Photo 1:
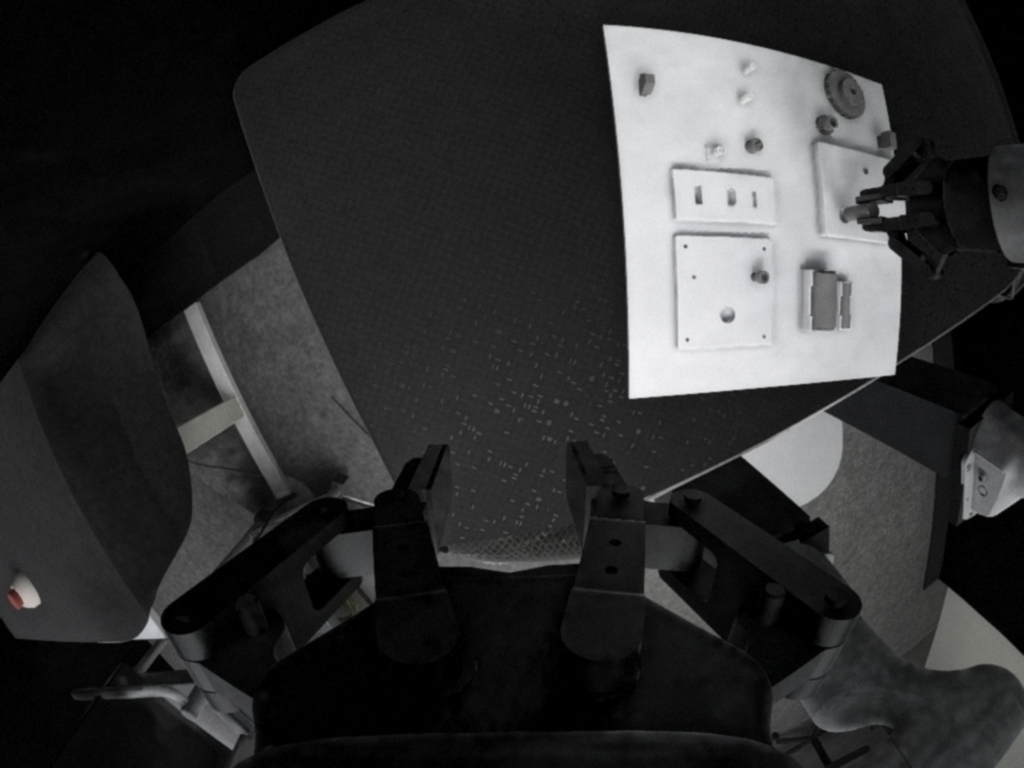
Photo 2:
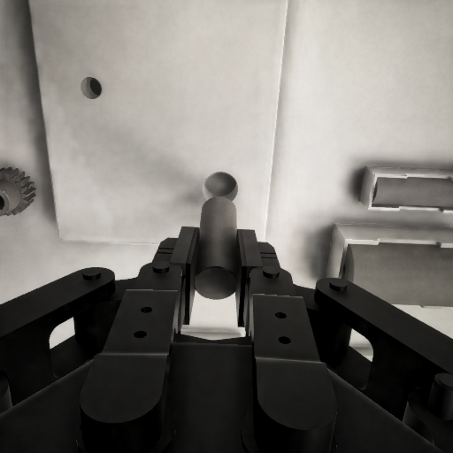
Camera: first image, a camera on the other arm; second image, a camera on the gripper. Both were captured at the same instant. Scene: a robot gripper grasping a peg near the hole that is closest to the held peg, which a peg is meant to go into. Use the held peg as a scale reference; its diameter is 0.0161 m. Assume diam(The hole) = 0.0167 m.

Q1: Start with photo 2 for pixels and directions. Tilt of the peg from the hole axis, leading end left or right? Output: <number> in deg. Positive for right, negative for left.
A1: 0.8
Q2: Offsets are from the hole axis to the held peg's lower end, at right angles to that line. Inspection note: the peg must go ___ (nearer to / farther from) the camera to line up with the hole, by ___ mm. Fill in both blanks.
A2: Nearer to, 6.1 mm
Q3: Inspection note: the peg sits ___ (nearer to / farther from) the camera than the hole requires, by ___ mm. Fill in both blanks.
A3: Farther from, 6.1 mm
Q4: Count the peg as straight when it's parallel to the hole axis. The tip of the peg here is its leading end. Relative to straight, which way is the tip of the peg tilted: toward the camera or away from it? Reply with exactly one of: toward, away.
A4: toward
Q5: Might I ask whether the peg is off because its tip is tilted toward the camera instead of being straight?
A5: Yes
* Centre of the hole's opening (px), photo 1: [844, 215]
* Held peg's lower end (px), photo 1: [849, 214]
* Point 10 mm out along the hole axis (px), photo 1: [850, 215]
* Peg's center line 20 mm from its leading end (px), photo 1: [858, 212]
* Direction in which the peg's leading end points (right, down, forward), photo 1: [0.17, -0.25, 0.95]
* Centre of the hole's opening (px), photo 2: [220, 188]
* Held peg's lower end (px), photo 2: [219, 211]
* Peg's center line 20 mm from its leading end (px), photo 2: [217, 236]
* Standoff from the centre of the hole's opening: 1.40 cm
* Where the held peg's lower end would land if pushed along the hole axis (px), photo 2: [219, 200]
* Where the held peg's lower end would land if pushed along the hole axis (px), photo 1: [841, 215]
